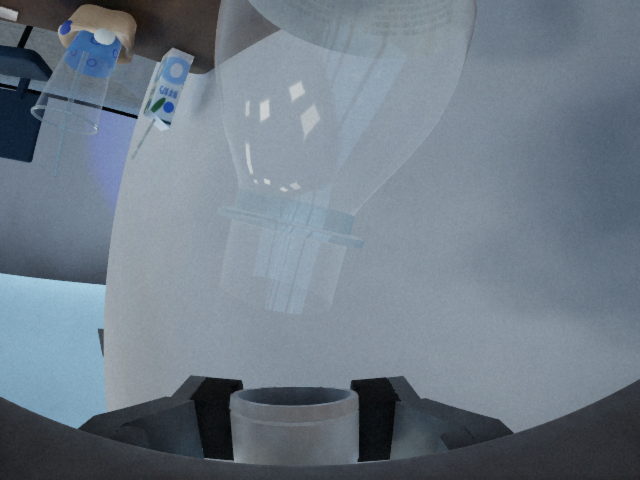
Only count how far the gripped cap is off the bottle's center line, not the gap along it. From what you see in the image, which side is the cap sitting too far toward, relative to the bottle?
The right

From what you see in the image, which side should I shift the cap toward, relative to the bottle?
The left

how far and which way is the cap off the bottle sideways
9.8 mm right

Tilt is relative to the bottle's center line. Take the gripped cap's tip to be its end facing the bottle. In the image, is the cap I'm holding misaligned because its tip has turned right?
No

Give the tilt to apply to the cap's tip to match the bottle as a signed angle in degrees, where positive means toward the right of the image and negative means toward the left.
+14°

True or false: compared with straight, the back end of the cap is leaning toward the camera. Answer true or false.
true

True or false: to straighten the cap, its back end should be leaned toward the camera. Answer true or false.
false
